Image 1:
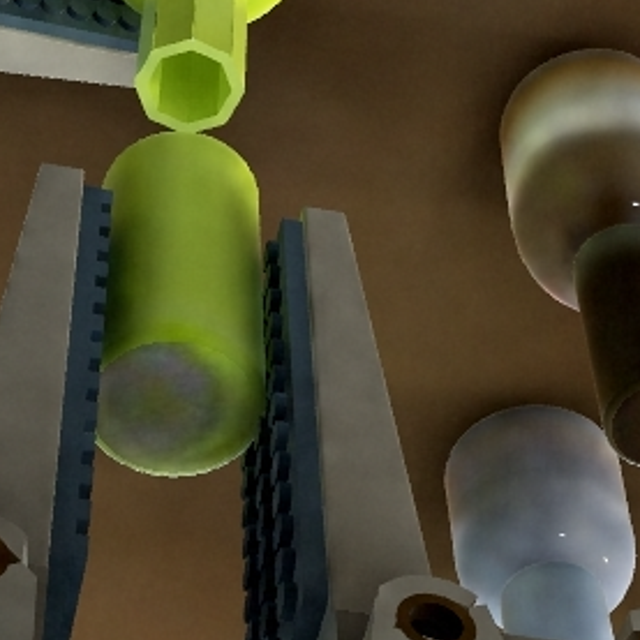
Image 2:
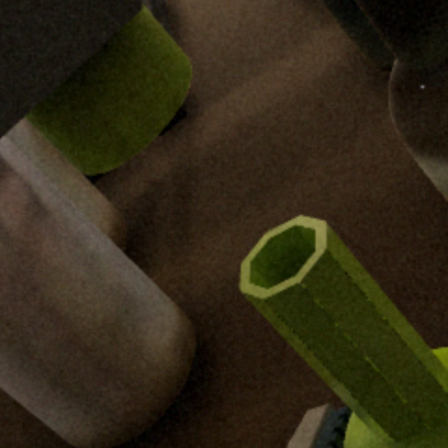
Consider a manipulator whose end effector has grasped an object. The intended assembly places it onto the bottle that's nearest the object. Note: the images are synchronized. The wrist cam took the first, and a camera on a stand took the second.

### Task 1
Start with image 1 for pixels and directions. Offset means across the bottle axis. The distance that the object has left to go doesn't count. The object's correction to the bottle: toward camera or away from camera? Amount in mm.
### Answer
Away from camera, 1.8 mm.

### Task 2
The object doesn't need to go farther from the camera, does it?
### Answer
Yes, it does.
